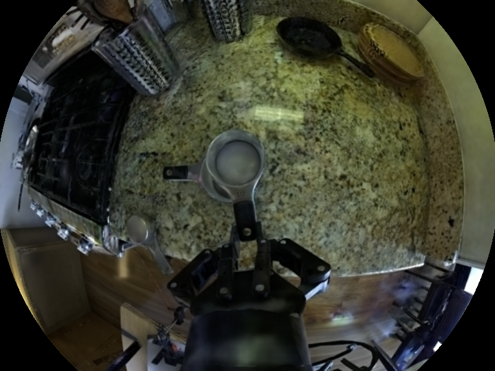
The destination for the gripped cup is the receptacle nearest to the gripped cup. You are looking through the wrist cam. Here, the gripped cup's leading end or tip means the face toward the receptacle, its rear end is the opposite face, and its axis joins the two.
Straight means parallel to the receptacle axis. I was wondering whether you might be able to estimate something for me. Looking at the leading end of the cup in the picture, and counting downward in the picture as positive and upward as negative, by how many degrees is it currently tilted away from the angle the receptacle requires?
-3.5°
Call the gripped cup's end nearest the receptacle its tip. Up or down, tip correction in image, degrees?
Down 3.5°
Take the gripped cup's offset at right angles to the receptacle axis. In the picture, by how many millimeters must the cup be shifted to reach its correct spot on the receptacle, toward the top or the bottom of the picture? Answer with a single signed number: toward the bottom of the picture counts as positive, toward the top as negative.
+12.7 mm
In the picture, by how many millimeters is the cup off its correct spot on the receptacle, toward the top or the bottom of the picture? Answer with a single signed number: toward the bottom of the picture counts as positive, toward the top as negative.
-12.7 mm
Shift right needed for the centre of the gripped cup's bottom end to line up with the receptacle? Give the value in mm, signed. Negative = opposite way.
-11.6
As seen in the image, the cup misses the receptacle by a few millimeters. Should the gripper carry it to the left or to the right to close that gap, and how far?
To the left, 11.6 mm
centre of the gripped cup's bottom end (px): (237, 162)
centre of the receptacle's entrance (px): (229, 172)
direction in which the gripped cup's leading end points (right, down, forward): [0.04, 0.02, 1.00]
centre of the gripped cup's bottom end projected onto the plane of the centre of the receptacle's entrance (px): (238, 162)
